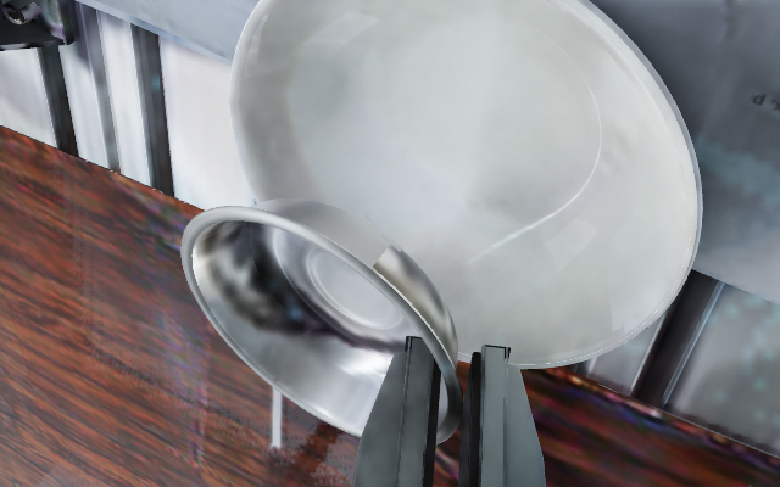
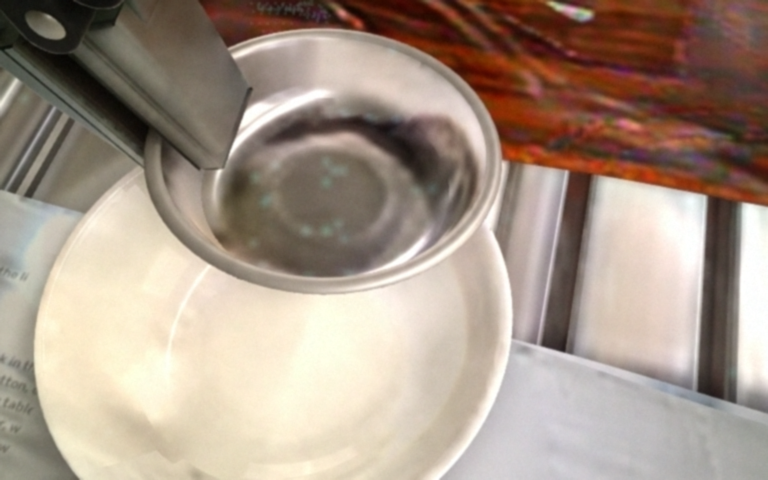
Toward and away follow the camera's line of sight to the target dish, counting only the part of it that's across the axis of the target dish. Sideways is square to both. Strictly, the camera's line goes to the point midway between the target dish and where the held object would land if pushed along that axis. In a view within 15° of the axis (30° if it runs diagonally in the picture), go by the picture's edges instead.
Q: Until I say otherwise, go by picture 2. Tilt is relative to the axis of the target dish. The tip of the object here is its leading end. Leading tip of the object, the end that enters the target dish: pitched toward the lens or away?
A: Toward the lens
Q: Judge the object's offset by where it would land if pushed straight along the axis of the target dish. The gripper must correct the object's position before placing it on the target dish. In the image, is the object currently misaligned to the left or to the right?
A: To the right
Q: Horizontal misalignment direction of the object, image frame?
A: right
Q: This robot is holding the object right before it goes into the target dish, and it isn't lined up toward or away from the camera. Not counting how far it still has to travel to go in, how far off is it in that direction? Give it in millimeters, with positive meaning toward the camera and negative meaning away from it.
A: -11.5 mm
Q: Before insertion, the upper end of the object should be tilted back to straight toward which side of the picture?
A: Left
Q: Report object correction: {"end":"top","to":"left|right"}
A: {"end":"top","to":"left"}
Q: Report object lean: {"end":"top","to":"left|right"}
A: {"end":"top","to":"right"}
